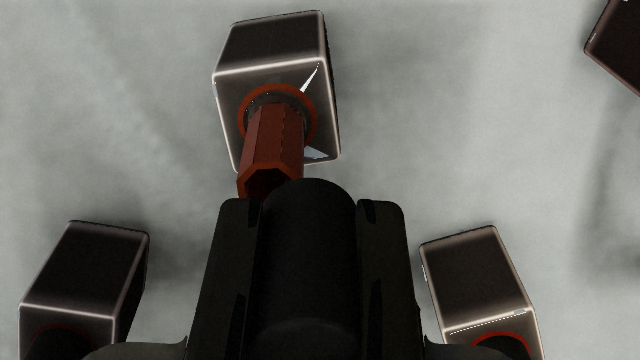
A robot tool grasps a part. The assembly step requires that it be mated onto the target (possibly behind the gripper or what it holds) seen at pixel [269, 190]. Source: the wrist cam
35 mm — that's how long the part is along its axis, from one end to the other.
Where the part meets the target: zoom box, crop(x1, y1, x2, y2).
crop(170, 60, 470, 360)
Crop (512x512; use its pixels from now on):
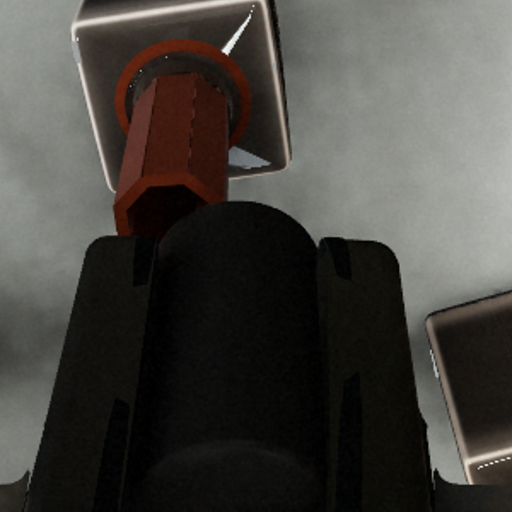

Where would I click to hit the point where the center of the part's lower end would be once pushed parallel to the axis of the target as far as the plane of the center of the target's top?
(237, 223)

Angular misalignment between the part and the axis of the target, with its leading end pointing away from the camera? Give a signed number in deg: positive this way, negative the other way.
-1

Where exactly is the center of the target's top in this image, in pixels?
(170, 222)

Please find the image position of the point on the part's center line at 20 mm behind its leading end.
(236, 401)

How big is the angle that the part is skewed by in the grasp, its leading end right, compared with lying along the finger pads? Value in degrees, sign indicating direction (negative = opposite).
-1

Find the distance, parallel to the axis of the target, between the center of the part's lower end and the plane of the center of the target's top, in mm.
10.1 mm

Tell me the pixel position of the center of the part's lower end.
(237, 272)
